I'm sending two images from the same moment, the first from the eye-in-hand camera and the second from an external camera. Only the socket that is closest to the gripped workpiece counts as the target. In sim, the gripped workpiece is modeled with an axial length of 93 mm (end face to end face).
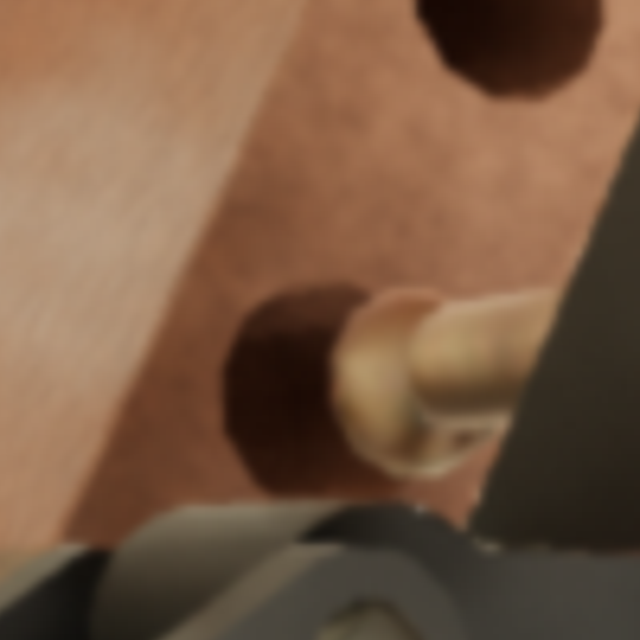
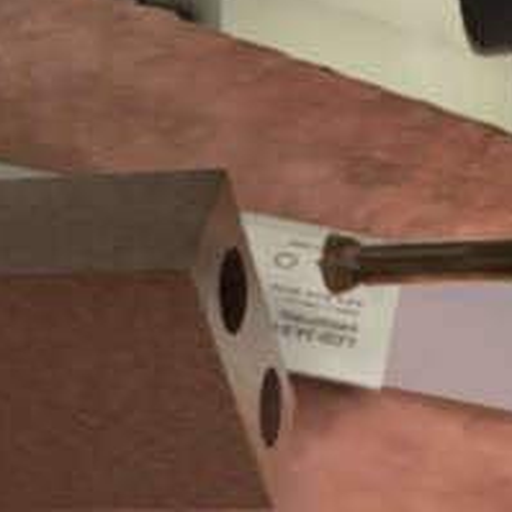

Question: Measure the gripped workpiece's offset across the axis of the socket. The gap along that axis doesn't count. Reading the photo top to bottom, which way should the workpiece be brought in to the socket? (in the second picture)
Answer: Toward the bottom

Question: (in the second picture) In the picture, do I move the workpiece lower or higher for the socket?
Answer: Move it lower in the picture.

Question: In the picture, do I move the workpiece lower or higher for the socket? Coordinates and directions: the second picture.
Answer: Move it lower in the picture.

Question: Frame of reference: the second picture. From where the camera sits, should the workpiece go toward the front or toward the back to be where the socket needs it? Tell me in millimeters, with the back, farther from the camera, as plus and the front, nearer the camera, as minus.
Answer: -0.8 mm

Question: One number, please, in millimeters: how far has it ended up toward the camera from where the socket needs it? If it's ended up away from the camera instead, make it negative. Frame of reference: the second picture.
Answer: -0.8 mm

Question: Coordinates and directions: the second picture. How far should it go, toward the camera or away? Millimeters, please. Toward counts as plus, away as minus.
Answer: +0.8 mm
